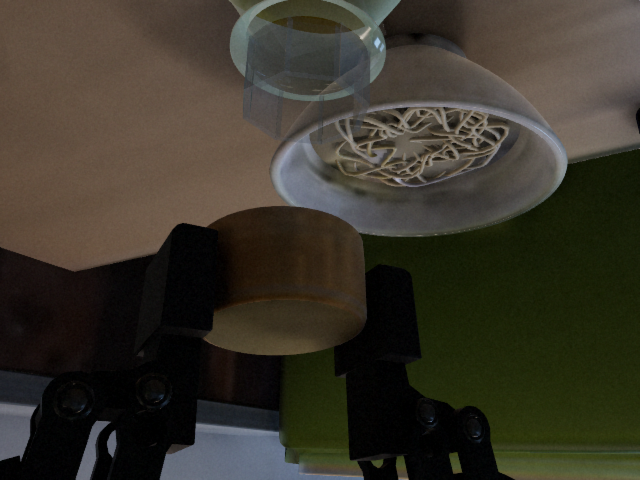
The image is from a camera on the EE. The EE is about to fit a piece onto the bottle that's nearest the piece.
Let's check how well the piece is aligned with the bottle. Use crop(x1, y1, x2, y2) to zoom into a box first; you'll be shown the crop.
crop(140, 50, 500, 410)
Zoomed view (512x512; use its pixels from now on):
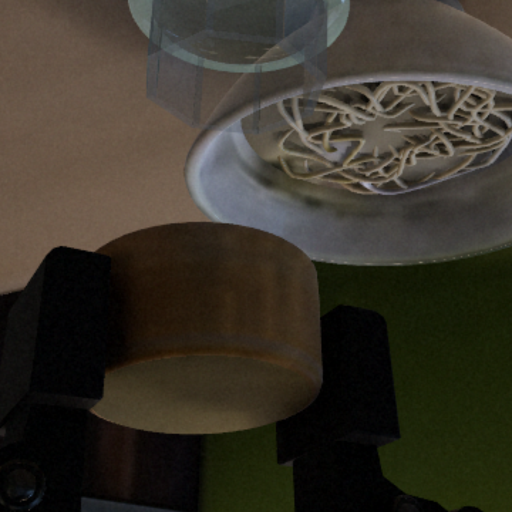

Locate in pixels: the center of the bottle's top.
(233, 87)

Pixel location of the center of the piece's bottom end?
(198, 282)

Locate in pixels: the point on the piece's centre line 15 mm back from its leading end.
(200, 389)

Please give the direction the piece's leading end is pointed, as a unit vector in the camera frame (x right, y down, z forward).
[-0.05, -0.88, 0.48]

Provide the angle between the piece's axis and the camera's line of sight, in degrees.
62°

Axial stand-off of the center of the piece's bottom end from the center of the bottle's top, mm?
27.4 mm

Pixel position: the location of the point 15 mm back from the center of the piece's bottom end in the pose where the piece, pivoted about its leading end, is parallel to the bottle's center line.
(190, 394)

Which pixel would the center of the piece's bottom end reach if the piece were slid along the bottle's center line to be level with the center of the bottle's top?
(211, 105)

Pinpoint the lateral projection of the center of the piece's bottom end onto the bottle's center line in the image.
(222, 270)

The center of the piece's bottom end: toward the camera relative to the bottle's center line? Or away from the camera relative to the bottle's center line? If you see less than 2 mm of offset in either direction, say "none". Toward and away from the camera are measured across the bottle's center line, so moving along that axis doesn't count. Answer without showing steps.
Away

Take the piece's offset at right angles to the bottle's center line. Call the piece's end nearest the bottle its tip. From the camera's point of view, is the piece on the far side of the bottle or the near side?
The far side

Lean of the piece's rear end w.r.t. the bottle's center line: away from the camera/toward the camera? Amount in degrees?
Toward, 8°

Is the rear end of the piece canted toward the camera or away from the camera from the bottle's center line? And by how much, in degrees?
Toward, 8°

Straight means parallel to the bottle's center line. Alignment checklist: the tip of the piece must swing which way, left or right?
right

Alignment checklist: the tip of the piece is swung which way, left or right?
left
